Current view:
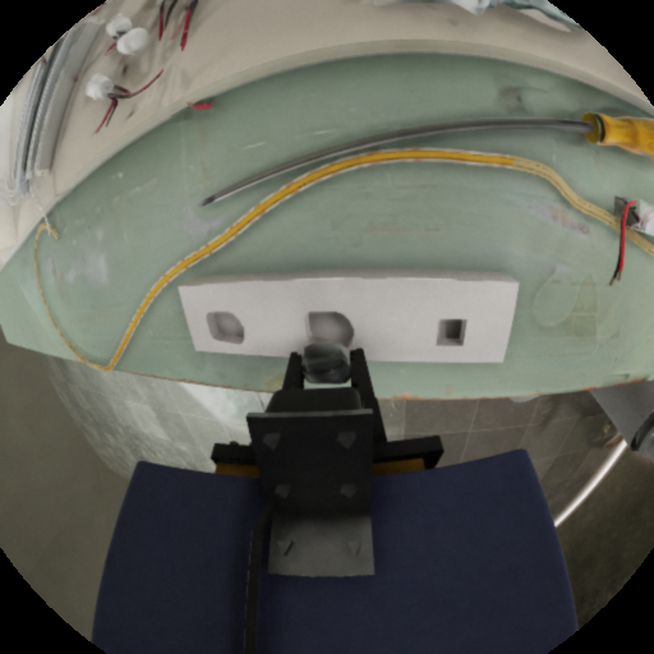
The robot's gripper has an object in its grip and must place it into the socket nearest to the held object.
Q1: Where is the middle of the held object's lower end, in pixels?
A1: (328, 356)

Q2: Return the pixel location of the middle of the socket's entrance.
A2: (329, 330)

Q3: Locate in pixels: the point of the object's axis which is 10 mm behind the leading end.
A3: (328, 368)

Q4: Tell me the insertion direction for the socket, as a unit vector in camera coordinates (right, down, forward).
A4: [0.20, -0.43, 0.88]

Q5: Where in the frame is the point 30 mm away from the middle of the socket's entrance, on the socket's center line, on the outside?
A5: (317, 358)

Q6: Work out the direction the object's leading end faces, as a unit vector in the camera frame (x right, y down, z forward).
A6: [0.00, -0.57, 0.82]

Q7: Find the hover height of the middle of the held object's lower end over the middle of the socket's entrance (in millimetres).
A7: 5.2 mm

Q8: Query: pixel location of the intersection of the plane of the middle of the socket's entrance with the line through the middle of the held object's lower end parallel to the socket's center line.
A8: (329, 351)

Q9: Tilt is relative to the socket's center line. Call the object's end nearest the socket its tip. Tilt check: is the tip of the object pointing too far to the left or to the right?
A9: left

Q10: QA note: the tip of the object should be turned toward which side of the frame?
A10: Right

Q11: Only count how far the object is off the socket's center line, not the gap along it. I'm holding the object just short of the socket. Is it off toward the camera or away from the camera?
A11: It's off away from the camera.

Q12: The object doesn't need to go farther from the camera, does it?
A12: No, it doesn't.

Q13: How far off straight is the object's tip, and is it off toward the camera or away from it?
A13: 5°, toward the camera

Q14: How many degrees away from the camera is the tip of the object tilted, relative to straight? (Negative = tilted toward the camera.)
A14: -5°

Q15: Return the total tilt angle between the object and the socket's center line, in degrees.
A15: 15 degrees
